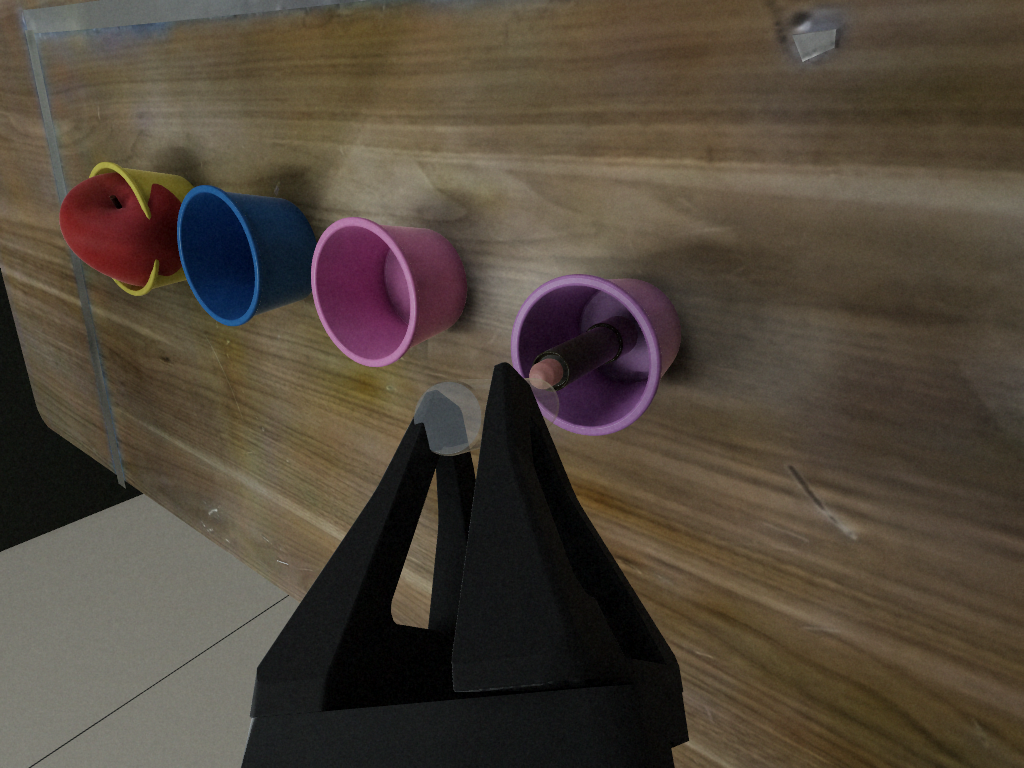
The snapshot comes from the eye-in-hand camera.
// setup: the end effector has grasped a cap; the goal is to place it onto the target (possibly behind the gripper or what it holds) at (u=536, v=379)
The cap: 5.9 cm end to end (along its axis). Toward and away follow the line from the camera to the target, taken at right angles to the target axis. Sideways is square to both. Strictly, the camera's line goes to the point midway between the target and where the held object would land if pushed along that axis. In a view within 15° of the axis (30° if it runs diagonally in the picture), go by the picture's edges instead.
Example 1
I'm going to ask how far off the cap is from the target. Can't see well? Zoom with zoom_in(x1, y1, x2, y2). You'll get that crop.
zoom_in(490, 340, 600, 450)
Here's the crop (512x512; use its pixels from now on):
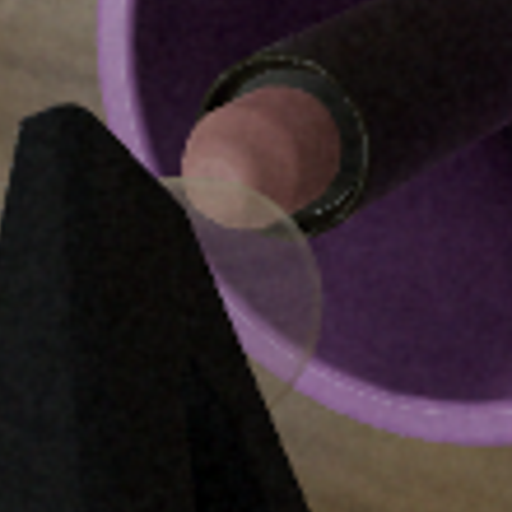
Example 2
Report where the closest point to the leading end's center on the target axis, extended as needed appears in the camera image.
(168, 206)
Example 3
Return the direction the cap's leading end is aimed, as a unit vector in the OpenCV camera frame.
[0.37, -0.01, 0.93]
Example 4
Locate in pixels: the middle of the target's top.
(214, 182)
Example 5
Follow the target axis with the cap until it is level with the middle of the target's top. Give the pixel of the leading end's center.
(236, 280)
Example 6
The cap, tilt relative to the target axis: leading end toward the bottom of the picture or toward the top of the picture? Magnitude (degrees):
down, 8.4°
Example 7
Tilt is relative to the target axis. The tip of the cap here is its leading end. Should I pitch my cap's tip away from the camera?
No.
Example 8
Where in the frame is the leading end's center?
(192, 307)
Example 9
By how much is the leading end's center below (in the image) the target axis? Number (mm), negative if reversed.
7.3
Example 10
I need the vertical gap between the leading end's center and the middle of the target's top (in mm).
6.6 mm
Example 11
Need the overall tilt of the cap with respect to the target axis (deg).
20.1°
